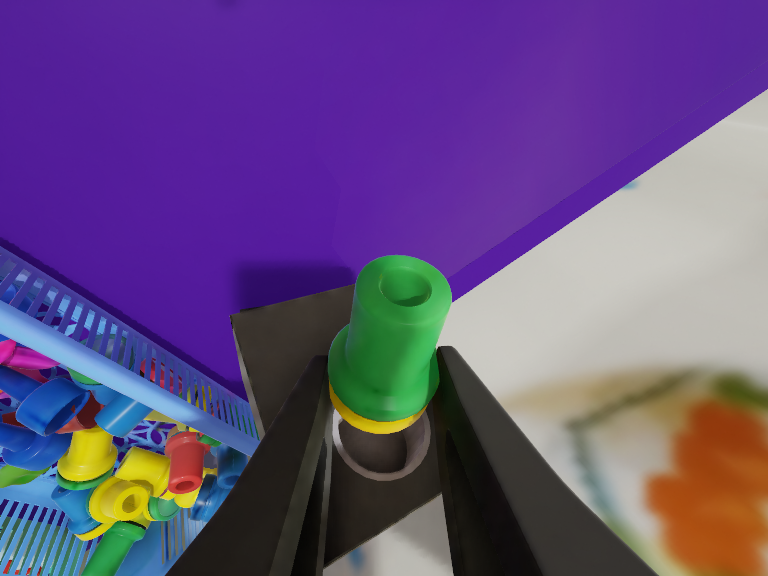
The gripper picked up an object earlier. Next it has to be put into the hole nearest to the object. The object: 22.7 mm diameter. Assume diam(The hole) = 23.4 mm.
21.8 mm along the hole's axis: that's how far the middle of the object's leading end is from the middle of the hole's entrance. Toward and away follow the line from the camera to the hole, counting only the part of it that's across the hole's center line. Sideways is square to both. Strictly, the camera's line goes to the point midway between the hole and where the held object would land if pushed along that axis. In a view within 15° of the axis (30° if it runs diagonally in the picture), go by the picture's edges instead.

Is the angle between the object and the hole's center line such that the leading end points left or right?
Right

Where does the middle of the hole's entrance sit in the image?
x=382, y=424

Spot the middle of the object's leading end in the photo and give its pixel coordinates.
x=379, y=382

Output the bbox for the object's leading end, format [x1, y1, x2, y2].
[328, 340, 428, 434]

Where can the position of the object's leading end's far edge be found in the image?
x=399, y=345

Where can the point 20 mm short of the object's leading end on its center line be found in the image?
x=393, y=328

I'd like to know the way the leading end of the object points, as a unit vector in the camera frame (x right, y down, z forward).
[-0.14, 0.68, 0.72]

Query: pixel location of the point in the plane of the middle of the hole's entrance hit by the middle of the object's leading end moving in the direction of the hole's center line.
x=363, y=419

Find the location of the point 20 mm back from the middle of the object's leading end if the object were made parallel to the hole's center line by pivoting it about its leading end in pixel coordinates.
x=401, y=332
